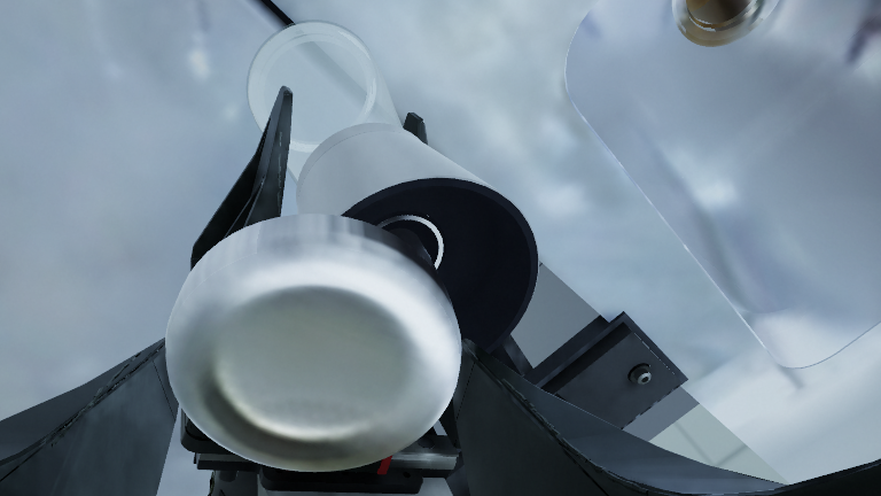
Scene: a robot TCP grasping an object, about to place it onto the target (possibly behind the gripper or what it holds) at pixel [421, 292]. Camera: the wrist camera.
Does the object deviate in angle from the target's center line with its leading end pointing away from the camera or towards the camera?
away
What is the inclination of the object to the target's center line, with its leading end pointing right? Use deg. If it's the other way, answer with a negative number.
9.9
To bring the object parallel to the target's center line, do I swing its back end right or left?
right
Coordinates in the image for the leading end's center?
[314, 337]
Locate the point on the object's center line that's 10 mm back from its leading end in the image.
[313, 366]
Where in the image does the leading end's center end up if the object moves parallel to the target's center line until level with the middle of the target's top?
[310, 319]
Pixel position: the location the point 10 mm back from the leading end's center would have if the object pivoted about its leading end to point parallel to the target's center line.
[321, 366]
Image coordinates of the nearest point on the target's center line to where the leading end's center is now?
[429, 308]
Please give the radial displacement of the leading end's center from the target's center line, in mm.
27.8 mm
